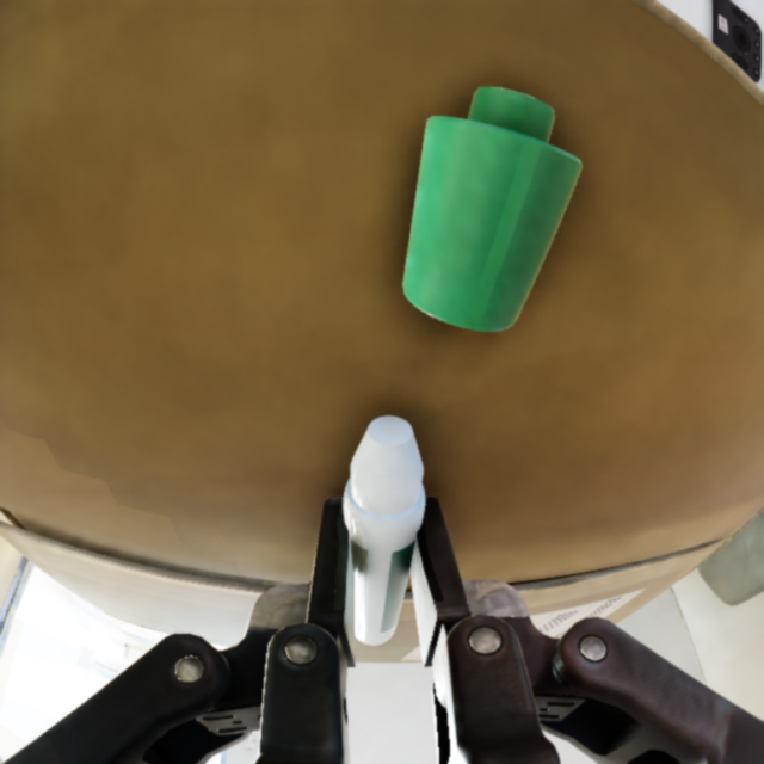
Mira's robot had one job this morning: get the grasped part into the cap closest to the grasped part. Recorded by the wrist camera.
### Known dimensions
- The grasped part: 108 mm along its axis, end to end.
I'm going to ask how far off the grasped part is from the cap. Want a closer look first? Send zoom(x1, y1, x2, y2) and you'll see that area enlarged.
zoom(210, 120, 630, 540)
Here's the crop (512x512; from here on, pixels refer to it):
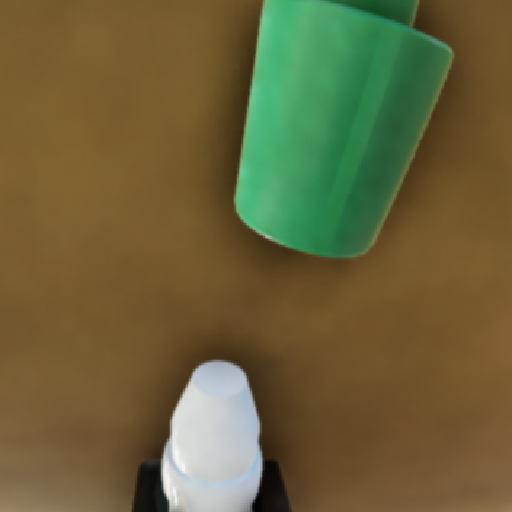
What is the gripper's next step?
Swing the grasped part's back end 8 degrees left, pivoting on its leading end. Move the grasped part 5 mm right and 1 mm closer to the camera. Then guide it straight in.
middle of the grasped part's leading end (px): (219, 378)
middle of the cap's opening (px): (304, 221)
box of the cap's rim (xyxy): [240, 194, 365, 255]
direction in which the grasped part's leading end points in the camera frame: [0.05, -0.82, -0.57]
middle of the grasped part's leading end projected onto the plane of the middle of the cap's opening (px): (265, 207)
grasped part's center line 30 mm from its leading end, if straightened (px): (189, 486)
